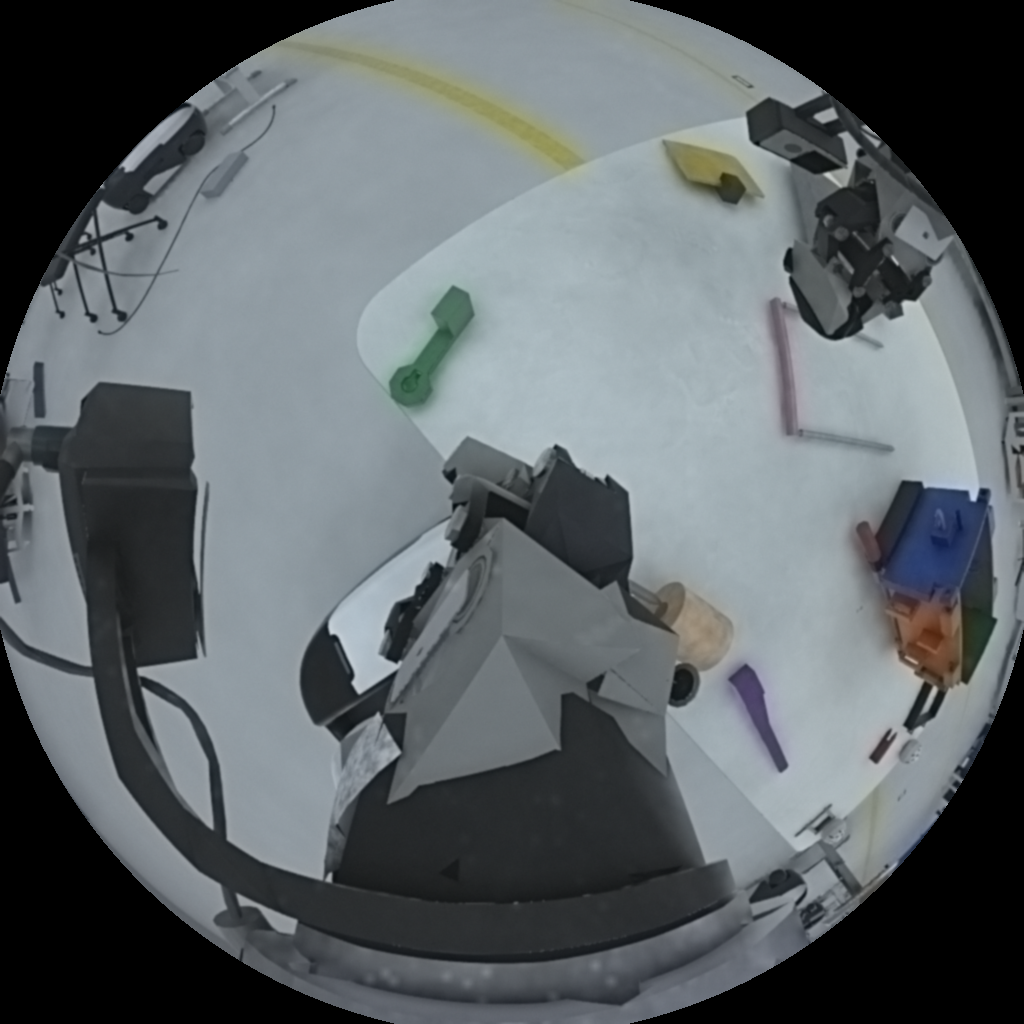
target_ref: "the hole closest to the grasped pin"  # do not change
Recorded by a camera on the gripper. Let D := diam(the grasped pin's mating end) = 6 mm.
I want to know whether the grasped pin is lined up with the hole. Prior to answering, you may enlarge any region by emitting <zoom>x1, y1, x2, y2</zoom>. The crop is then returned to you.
<zoom>590, 560, 690, 660</zoom>
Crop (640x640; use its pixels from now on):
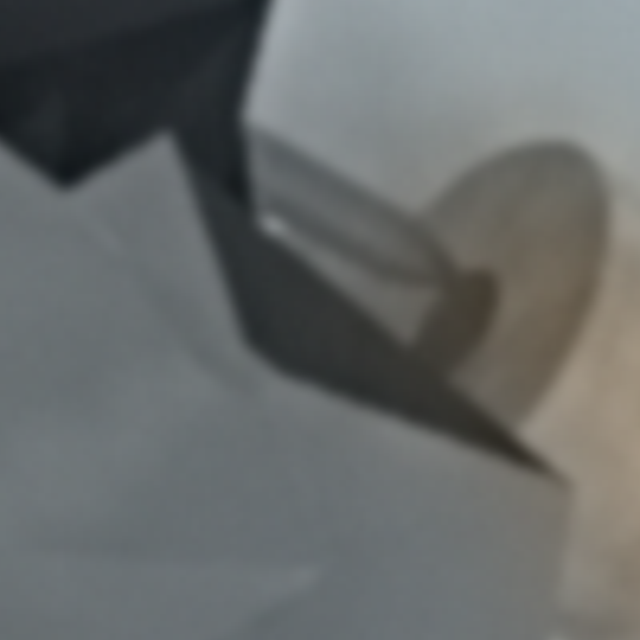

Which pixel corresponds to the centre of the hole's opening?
[454, 324]

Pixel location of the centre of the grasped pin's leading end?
[456, 281]

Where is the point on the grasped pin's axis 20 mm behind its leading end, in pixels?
[281, 181]

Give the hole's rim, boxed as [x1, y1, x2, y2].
[410, 267, 500, 382]

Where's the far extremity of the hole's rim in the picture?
[428, 306]

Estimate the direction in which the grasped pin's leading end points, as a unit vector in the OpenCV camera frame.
[0.85, 0.50, 0.16]

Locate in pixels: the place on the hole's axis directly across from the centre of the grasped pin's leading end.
[426, 306]

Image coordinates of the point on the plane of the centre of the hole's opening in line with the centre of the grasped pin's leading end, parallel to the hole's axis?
[484, 300]

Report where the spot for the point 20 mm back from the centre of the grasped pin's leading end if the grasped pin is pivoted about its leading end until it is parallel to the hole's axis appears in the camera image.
[278, 161]

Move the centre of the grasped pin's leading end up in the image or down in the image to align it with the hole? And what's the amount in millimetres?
Down, 3.0 mm

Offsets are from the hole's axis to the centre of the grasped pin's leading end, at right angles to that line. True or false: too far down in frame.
False

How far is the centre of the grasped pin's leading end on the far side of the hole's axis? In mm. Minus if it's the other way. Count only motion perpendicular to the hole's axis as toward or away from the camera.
-1.8

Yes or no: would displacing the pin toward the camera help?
No

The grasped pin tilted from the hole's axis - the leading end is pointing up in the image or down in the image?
Up

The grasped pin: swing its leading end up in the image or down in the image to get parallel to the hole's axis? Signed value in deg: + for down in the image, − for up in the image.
+3
